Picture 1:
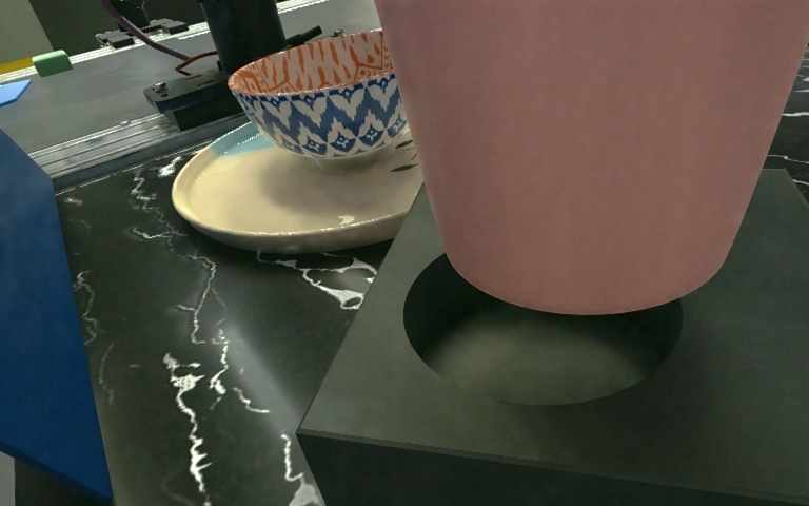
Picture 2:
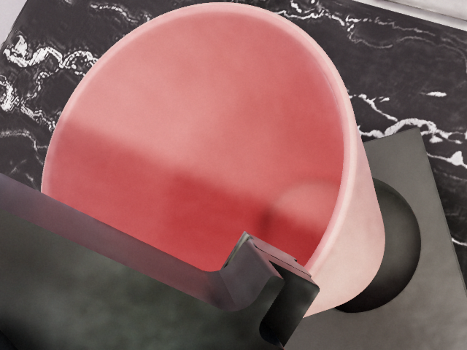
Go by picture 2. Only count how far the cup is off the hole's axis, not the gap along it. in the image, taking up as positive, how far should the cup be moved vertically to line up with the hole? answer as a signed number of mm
+1.9 mm
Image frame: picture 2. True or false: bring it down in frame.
False
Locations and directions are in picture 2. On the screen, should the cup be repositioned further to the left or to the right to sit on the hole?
It should be repositioned further to the right.
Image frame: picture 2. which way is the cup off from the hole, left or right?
left
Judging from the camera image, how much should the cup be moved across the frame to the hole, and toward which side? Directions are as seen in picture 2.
9.5 mm toward the right
